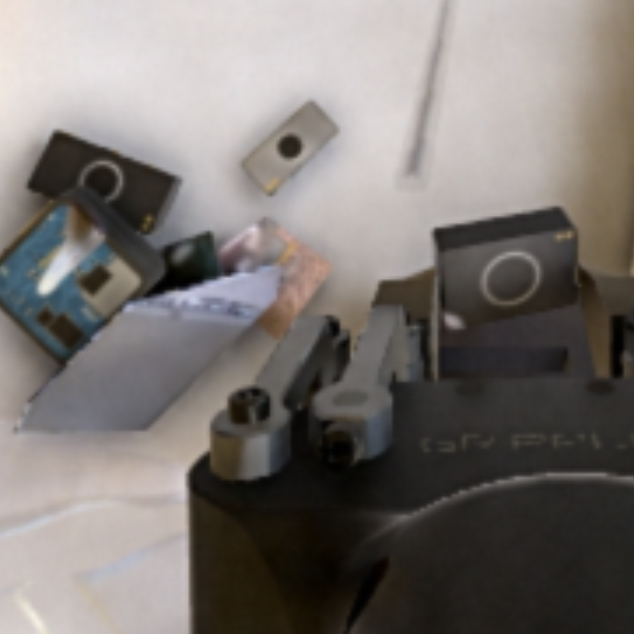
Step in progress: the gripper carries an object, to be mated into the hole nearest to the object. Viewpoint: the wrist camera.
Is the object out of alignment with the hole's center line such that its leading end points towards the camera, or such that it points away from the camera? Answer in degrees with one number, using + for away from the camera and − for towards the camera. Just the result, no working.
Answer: 8
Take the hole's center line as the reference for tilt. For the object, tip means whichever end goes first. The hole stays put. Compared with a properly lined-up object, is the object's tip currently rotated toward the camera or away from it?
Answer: The tip is rotated 8° away from the camera.
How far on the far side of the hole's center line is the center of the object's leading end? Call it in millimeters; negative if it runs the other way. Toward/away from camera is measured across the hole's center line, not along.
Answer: -0.2
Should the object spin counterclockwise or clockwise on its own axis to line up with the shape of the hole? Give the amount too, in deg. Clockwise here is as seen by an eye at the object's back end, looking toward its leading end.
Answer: Clockwise, 10°
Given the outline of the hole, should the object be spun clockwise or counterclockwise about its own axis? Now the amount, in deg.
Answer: Clockwise, 10°
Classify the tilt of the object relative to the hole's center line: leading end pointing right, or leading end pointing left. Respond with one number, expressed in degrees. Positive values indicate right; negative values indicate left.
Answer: 5
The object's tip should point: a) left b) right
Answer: a
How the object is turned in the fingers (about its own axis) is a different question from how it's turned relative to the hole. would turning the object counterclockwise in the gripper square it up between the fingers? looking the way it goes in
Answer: no
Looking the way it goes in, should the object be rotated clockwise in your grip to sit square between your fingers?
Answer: Yes
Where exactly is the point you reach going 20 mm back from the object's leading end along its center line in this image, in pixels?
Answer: (504, 240)
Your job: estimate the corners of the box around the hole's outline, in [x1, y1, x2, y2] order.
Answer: [433, 346, 574, 372]
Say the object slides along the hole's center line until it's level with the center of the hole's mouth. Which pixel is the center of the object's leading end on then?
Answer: (503, 360)
